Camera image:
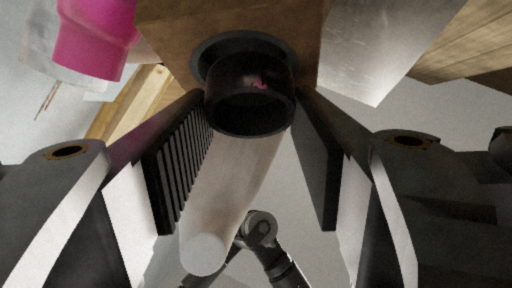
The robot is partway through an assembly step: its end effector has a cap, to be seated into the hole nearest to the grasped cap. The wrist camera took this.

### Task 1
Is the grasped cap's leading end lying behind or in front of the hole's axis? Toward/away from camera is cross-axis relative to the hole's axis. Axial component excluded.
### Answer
Behind

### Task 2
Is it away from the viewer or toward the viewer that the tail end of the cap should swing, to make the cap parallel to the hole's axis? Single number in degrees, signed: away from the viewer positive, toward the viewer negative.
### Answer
5.9

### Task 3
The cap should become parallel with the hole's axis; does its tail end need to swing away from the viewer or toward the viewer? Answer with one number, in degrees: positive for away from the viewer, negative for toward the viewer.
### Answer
5.9

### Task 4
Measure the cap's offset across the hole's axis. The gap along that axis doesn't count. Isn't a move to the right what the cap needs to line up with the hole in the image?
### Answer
No

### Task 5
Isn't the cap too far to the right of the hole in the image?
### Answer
Yes

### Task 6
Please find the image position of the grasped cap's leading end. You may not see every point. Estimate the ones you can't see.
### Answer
(249, 81)

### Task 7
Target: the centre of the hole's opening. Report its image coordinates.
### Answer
(244, 70)

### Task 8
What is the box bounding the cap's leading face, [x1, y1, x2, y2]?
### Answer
[206, 48, 292, 105]

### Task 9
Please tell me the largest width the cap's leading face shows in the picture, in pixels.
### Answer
86 px

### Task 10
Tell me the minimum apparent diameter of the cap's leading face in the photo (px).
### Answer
57 px

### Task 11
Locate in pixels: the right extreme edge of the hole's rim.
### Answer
(290, 70)

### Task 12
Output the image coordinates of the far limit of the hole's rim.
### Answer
(245, 95)

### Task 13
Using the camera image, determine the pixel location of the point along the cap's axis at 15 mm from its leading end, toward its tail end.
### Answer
(250, 111)

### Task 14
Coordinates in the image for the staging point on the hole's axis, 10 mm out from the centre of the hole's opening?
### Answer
(244, 91)

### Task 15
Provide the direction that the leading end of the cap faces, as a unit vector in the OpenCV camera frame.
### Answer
[-0.02, -0.89, 0.45]

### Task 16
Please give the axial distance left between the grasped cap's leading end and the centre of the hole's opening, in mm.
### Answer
4 mm

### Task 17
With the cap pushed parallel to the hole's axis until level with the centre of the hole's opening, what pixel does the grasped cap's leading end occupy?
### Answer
(249, 73)

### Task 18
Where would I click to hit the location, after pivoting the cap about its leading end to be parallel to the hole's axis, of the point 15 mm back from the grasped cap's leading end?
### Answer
(250, 113)

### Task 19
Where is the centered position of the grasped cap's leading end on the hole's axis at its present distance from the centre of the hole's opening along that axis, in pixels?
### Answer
(244, 78)
